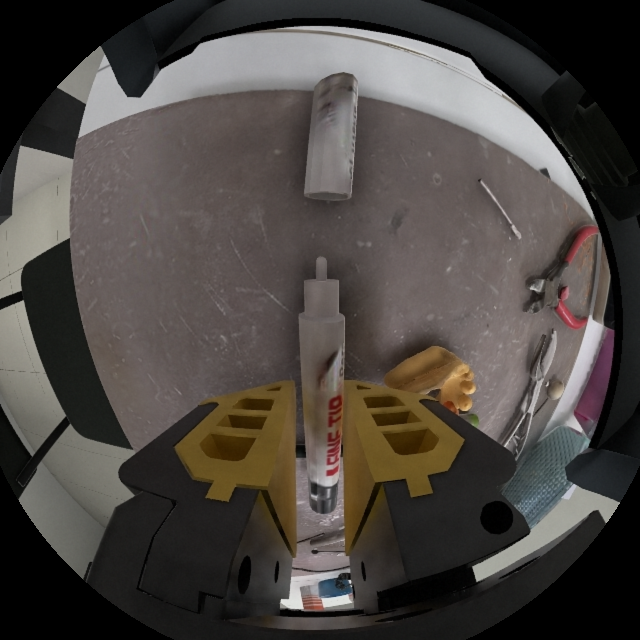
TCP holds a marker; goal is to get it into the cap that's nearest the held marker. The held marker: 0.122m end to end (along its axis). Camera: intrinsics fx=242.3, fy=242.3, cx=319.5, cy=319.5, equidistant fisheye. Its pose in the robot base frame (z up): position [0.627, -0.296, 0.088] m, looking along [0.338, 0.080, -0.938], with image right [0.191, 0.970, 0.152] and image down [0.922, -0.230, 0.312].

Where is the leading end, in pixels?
(321, 256)
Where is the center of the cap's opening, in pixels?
(327, 196)
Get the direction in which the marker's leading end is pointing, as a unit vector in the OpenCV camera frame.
[-0.01, -0.97, -0.25]
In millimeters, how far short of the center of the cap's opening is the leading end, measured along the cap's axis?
19.8 mm
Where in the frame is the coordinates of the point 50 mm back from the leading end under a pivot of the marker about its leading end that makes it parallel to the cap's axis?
(310, 392)
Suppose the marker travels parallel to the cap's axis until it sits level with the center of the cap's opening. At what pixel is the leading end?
(326, 194)
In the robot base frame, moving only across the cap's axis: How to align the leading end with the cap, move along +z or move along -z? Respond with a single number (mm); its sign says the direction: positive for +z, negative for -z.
-2.8
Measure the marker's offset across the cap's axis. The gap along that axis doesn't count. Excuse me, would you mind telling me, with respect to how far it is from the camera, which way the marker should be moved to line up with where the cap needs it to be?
Farther from the camera
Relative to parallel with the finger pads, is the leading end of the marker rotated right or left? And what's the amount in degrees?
left, 0.7 degrees
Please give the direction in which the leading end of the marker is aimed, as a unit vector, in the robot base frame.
[-0.98, 0.19, -0.07]
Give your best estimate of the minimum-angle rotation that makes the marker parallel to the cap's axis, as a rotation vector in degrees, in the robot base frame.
[1, 5, -5]
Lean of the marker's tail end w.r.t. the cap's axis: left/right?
right
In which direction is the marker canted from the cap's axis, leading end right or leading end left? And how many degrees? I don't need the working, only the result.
left, 5.4 degrees
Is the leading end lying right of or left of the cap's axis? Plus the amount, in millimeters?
left, 0.4 mm
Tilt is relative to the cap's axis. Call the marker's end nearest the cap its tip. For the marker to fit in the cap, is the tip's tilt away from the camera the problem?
Yes
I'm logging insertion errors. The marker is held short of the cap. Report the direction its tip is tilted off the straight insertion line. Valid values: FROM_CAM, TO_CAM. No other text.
FROM_CAM
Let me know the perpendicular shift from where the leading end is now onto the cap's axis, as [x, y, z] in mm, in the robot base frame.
[0.2, 0.8, -2.8]
